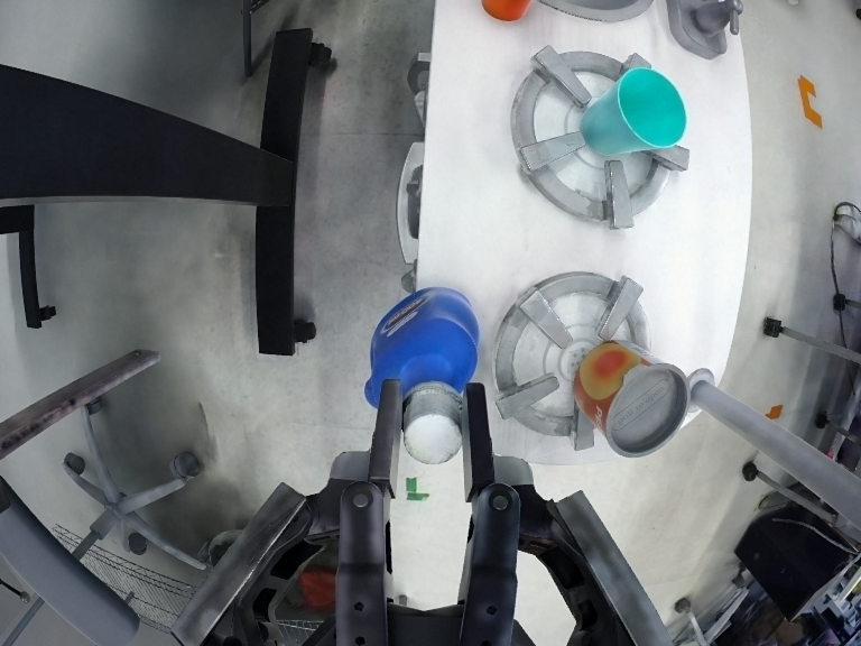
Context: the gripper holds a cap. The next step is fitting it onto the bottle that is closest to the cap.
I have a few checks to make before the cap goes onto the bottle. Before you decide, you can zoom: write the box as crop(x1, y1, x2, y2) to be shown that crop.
crop(370, 340, 490, 460)
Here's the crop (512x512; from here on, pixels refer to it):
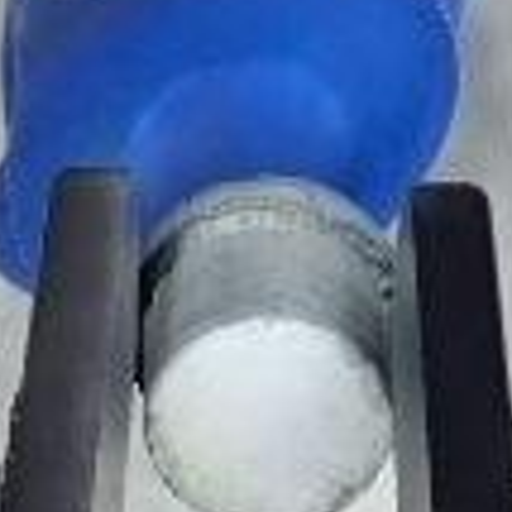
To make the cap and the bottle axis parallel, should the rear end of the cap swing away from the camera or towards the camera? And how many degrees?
4 degrees away
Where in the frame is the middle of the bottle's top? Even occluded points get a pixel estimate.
(213, 216)
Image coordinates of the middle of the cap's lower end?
(266, 303)
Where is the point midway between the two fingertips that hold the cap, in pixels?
(267, 239)
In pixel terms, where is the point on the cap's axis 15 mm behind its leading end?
(267, 376)
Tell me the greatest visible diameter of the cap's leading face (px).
277
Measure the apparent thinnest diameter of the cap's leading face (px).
249
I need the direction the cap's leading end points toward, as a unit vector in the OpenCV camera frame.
[0.00, -0.18, 0.98]
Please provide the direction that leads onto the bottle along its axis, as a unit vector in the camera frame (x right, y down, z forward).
[-0.02, -0.25, 0.97]
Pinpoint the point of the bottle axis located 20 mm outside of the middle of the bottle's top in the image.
(212, 306)
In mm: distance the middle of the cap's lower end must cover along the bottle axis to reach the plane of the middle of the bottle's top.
20.5 mm
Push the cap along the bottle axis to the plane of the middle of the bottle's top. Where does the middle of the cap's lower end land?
(261, 211)
